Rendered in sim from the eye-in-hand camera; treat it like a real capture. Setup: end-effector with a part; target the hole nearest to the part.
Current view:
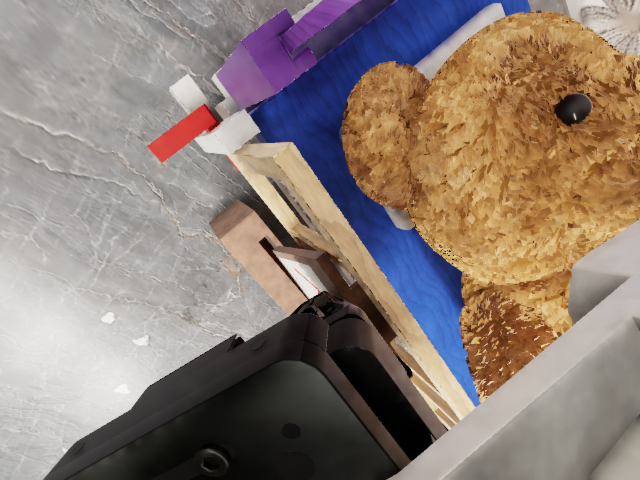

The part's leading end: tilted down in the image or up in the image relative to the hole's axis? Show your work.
Leading end at [307, 291]
10 mm back along its center line: [312, 293]
If it were straight, that would be at [313, 297]
The difference has a component of 3.2 px up in the image
At about 1.53 px/mm, that's 3.2 / 1.53 = 2.1 mm
Its rear end leans asin(2.1 / 10) = 12° that way, so its leading end points down in the image
Answer: Down
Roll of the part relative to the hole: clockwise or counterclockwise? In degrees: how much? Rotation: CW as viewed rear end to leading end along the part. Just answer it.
4 degrees clockwise
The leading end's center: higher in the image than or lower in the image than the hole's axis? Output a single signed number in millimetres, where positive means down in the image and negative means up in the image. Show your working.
Leading end at [307, 291], hole at [295, 276]
Gap along the axis ≈ 21.0 mm
Pushed straight in, it lands at [297, 280]
Its miss has a component of 4.0 px down in the image
Scale that way ≈ 1.38 px/mm
Offset = 4.0 / 1.38 = 2.9 mm
Answer: 2.9
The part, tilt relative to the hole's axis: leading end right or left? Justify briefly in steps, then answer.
Leading end at [307, 291]
10 mm back along its center line: [312, 293]
If it were straight, that would be at [313, 297]
The difference has a component of 0.7 px left
At about 1.55 px/mm, that's 0.7 / 1.55 = 0.5 mm
Its rear end leans asin(0.5 / 10) = 3° that way, so its leading end points right
Answer: Right
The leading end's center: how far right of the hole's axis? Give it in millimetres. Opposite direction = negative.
1.3
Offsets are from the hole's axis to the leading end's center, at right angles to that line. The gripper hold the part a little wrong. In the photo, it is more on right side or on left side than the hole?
Right side
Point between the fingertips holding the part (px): [337, 332]
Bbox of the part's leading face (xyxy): [272, 245, 341, 334]
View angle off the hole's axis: 27 degrees
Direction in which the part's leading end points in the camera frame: [-0.33, -0.02, 0.94]
